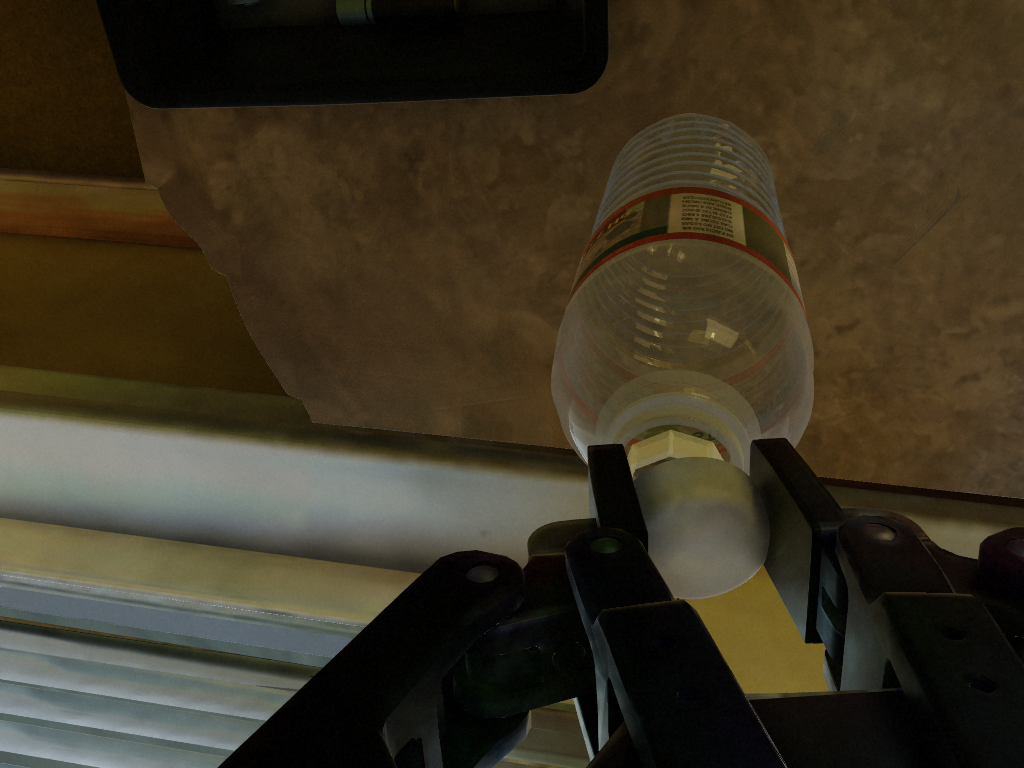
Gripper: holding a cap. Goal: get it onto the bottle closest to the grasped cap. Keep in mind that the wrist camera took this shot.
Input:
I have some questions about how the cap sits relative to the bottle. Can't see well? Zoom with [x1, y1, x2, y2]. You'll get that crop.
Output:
[580, 370, 820, 610]
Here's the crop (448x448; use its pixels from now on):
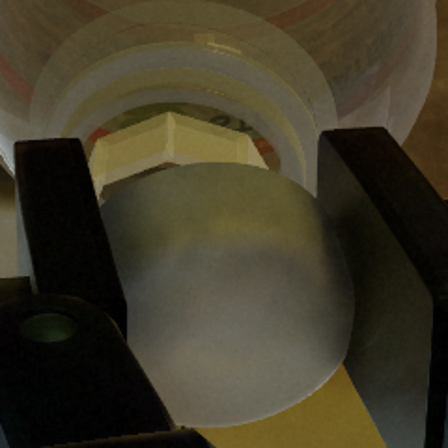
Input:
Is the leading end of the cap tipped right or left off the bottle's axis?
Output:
left
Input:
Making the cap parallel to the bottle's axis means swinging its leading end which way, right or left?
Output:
right
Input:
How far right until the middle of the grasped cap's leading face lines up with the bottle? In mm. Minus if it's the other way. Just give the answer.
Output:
-3
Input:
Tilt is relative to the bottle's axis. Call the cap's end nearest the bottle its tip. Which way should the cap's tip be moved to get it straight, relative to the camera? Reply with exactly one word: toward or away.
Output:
away
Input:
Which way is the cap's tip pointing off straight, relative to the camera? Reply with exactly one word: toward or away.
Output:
toward
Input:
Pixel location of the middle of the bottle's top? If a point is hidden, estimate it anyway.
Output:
(175, 236)
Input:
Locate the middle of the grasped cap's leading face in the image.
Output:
(202, 266)
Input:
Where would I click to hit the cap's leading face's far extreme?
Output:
(197, 364)
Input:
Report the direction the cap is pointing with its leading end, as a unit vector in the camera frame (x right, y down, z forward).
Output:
[0.00, -0.54, 0.84]
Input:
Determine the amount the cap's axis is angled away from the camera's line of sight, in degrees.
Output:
42
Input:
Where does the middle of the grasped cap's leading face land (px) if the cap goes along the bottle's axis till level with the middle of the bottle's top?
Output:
(203, 233)
